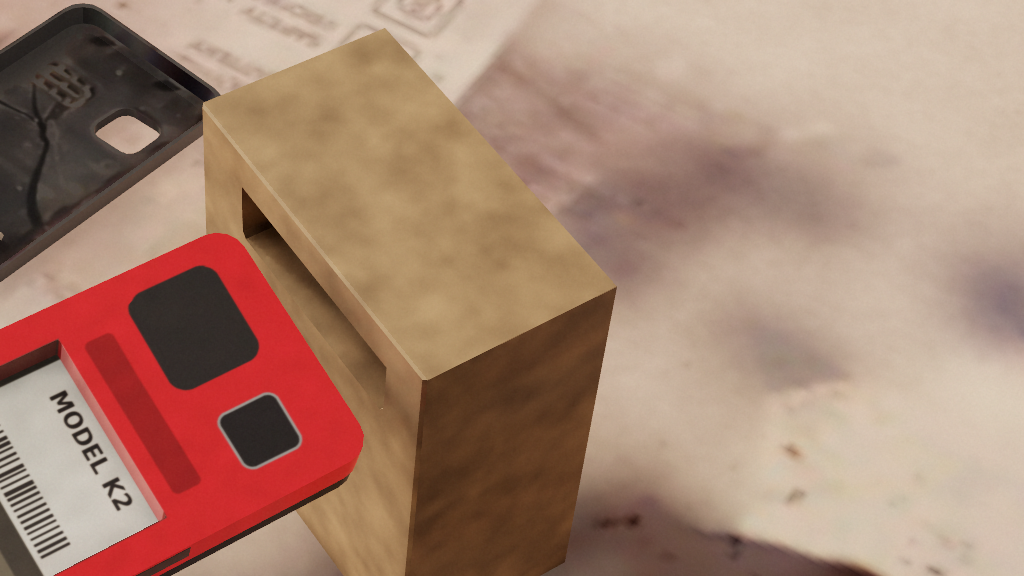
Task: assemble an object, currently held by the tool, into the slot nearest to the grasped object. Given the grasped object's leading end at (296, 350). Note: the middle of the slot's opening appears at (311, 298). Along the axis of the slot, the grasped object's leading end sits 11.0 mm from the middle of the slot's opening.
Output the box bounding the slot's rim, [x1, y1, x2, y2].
[241, 186, 386, 414]
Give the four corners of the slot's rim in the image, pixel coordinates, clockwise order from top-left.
(241, 186), (386, 367), (383, 414), (242, 234)
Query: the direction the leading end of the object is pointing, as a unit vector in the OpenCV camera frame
[0.81, -0.41, 0.41]
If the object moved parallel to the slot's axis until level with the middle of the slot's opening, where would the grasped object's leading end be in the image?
(351, 324)
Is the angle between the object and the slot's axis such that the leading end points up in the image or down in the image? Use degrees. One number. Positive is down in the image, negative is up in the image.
-1
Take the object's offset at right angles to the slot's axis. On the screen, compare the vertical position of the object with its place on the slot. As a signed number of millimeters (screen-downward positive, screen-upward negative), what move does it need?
-7.0 mm
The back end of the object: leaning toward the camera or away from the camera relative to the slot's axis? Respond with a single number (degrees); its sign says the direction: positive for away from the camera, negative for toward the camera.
0
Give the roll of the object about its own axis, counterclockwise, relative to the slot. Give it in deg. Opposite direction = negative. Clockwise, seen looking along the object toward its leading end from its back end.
-14
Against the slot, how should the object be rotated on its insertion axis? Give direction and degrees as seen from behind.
Anticlockwise 14°
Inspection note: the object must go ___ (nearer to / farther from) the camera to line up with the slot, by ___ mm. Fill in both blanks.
Farther from, 12.6 mm
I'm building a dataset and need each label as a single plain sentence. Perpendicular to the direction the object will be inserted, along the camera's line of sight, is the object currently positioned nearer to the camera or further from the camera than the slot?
It is positioned nearer to the camera.
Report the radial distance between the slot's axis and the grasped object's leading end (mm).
14.4 mm
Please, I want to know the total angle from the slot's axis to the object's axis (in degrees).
1°
